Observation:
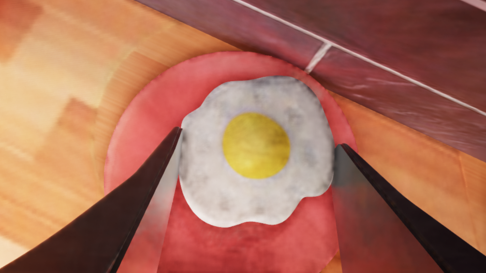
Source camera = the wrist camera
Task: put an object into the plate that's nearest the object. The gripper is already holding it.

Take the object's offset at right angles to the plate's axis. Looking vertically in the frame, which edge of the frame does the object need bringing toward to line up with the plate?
The bottom edge
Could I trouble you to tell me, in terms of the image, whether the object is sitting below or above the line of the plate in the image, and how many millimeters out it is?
Above, 9 mm
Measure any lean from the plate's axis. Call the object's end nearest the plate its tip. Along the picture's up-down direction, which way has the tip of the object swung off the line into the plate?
Downward
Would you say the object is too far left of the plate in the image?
No
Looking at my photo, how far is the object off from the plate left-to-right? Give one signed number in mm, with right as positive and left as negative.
+6 mm
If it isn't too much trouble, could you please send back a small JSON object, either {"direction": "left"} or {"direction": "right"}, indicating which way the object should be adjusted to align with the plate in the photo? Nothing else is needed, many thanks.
{"direction": "left"}
